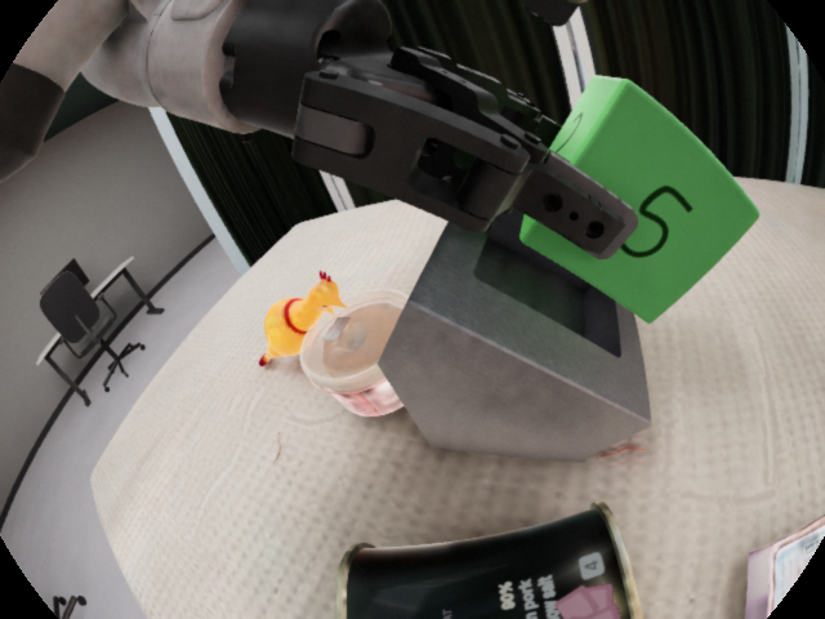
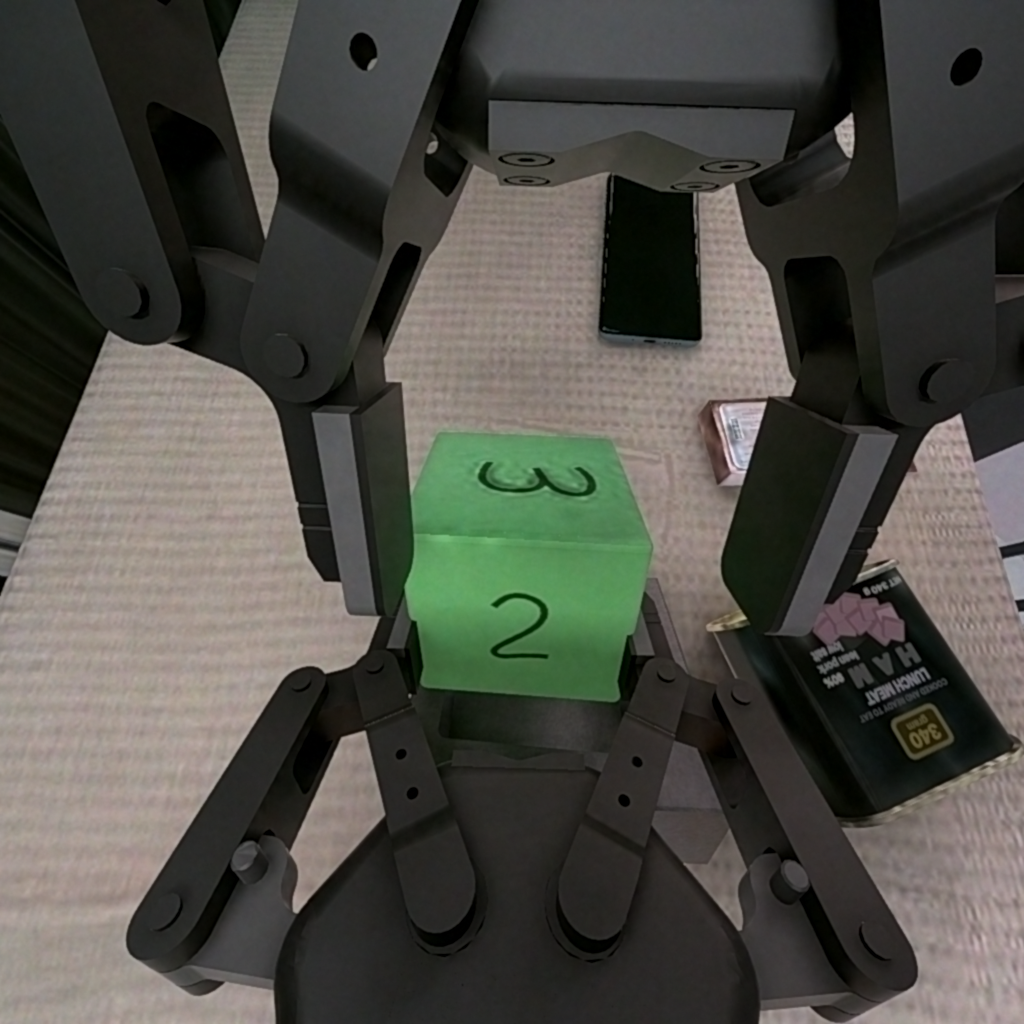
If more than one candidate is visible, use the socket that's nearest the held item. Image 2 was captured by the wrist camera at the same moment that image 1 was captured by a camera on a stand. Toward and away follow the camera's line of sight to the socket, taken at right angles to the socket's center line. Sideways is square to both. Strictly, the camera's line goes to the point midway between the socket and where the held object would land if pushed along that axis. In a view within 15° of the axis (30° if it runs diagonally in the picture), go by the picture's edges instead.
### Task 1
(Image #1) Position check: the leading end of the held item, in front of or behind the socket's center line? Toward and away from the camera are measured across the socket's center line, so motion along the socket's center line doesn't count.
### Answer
Behind
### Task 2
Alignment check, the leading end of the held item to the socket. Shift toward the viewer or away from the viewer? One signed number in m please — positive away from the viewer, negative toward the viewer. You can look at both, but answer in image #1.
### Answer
-0.0103
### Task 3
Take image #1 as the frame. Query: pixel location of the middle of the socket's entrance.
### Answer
(559, 268)
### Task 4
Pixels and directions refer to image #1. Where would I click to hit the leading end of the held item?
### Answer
(587, 243)
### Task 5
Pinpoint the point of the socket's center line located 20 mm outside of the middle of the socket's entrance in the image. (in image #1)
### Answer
(583, 238)
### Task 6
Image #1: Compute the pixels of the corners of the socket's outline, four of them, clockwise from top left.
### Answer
(496, 196), (608, 264), (626, 363), (473, 277)
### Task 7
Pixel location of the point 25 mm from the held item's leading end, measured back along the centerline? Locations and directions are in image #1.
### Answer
(619, 204)
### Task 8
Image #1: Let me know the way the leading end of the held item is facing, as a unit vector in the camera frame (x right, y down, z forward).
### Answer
[-0.32, 0.59, 0.74]
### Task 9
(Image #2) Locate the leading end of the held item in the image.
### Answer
(519, 620)
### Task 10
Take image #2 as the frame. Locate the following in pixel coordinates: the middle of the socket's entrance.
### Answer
(538, 658)
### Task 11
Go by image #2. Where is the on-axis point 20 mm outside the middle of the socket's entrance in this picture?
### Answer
(540, 626)
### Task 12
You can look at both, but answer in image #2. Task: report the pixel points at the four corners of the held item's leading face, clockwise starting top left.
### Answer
(448, 561), (593, 565), (620, 703), (417, 697)
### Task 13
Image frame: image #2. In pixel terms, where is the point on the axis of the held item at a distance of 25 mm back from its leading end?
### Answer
(520, 575)
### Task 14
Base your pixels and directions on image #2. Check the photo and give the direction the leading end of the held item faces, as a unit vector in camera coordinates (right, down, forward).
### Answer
[-0.01, 0.84, 0.54]
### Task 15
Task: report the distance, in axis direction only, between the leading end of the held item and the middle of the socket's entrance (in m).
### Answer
0.0157
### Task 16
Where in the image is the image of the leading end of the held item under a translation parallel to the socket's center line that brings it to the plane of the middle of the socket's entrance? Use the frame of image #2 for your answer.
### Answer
(519, 645)
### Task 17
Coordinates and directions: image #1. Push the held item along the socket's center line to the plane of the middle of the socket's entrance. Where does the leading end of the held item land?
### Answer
(569, 265)
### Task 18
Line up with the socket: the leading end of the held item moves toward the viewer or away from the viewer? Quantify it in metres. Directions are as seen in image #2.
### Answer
0.0065 m toward
